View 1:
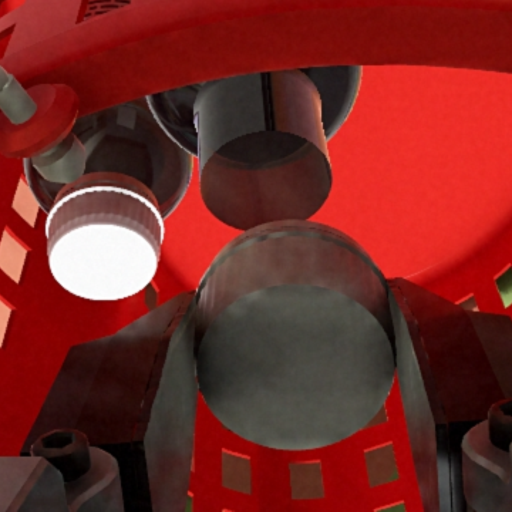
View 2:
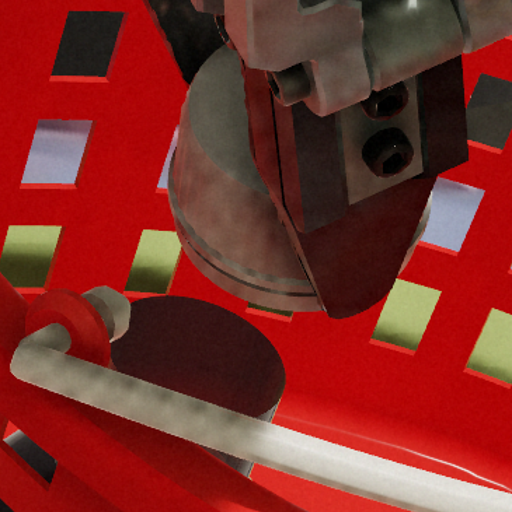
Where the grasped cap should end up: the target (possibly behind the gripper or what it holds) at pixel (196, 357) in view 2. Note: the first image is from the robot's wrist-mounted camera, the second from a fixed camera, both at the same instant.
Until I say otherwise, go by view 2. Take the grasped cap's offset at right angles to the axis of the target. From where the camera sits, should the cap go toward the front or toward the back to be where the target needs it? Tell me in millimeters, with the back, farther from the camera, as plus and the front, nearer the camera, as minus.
-7.0 mm

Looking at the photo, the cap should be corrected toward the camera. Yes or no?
Yes

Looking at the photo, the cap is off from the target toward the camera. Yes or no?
No

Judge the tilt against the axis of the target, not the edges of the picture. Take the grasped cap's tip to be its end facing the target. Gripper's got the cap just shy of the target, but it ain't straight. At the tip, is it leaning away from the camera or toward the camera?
Away

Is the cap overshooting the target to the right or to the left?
right

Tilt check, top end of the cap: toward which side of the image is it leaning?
Left

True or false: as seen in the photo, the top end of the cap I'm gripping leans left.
True

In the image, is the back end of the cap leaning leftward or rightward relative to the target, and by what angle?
Leftward, 9°
